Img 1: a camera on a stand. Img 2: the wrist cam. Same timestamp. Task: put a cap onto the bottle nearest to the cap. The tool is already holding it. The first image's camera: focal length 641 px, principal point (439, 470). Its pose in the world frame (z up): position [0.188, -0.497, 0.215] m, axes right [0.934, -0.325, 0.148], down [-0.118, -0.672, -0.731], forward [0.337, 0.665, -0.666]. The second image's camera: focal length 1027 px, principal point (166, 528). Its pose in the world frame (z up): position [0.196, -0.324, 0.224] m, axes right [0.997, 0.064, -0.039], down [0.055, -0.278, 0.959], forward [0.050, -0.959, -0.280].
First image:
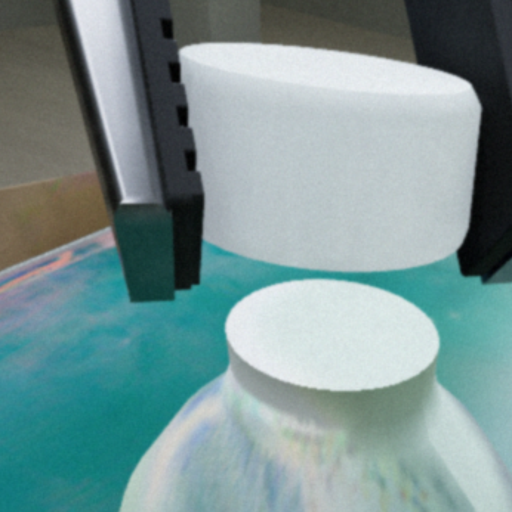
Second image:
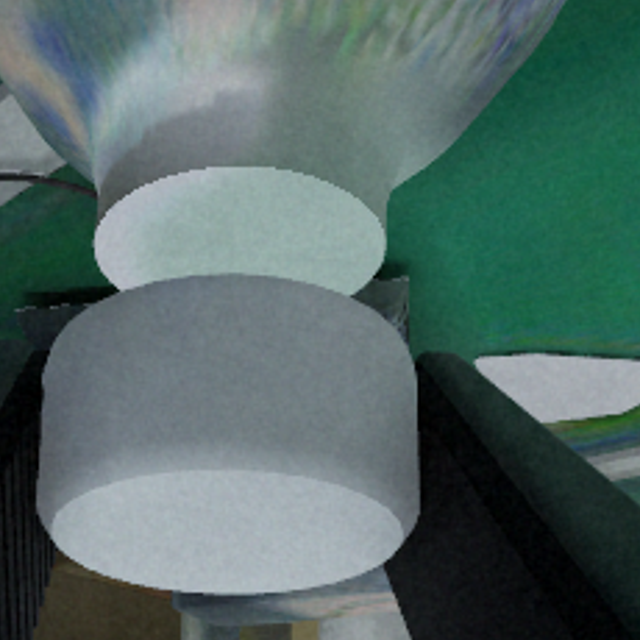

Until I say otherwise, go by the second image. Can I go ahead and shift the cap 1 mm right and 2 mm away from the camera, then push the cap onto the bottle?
Not yet. Tilt the cap's tail end 5 deg away from the camera, pivoting on its leading end. Then make that move, and push it straight on.
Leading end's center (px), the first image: (329, 219)
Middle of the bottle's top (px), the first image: (335, 328)
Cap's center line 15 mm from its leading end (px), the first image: (331, 86)
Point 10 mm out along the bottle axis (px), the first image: (338, 262)
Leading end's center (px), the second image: (227, 379)
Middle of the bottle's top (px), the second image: (238, 255)
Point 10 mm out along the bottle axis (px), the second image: (236, 342)
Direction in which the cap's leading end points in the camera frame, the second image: [0.03, -0.93, 0.36]
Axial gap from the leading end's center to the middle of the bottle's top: 15 mm
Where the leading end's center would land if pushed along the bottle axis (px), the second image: (230, 244)
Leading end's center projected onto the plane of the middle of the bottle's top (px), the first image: (325, 322)
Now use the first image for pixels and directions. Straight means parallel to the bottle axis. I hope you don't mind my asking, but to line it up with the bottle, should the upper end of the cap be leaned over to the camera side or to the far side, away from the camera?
Camera side
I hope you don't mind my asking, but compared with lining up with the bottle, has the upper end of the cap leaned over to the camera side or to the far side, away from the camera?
Far side
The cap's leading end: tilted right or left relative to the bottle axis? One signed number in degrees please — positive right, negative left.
+1
